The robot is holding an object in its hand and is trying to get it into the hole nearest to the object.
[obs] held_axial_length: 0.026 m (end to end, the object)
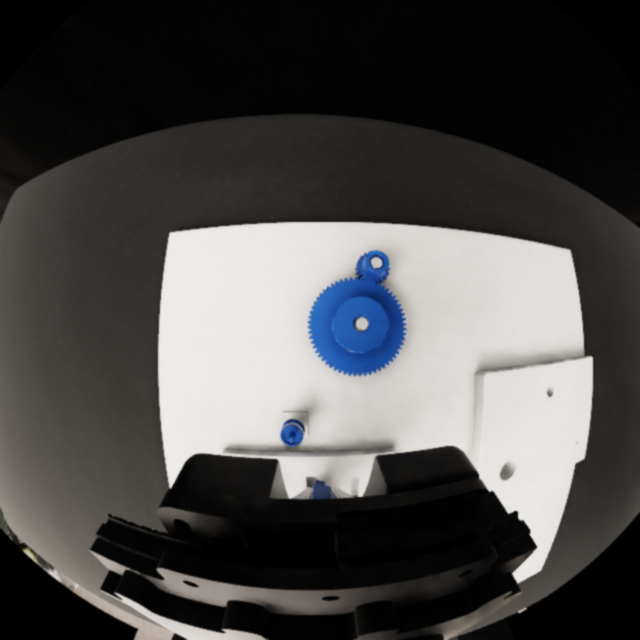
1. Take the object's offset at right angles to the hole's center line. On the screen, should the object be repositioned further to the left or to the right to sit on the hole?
It should be repositioned further to the left.

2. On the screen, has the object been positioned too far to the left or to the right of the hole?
It has been positioned too far to the right.

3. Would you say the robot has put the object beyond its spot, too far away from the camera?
Yes

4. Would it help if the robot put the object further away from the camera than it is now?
No
